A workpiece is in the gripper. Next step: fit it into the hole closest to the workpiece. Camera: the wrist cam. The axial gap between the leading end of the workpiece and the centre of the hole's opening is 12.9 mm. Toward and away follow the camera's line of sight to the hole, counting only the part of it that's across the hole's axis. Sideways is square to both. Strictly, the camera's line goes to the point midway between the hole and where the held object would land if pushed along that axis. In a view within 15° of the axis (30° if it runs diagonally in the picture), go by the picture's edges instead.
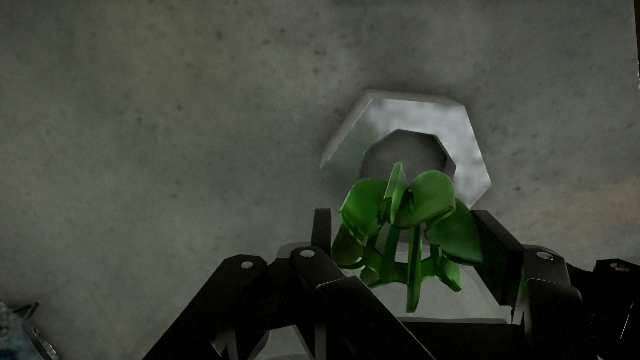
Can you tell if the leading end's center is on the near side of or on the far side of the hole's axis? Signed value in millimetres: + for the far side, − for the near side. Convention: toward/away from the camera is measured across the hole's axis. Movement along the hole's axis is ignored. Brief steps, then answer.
Leading end at [409, 190], hole at [405, 177]
Gap along the axis ≈ 12.9 mm
Pushed straight in, it lands at [405, 181]
Its miss has a component of 3.9 px to the far side
Scale that way ≈ 1.76 px/mm
Offset = 3.9 / 1.76 = 2.2 mm
So: 2.2

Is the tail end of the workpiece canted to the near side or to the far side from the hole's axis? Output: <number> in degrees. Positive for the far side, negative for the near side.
5

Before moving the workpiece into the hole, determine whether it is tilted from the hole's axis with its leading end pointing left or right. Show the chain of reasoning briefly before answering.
Leading end at [409, 190]
50 mm back along its center line: [399, 261]
If it were straight, that would be at [434, 239]
The difference has a component of 41.2 px left
At about 2.65 px/mm, that's 41.2 / 2.65 = 15.5 mm
Its tail end leans asin(15.5 / 50) = 18° that way, so its leading end points right
So: Right

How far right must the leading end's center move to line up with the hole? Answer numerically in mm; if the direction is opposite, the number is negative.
1.1

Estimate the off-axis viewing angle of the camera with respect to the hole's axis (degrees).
22

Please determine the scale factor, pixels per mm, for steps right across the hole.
1.9

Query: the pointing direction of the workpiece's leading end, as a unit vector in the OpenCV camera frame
[0.27, -0.53, 0.80]
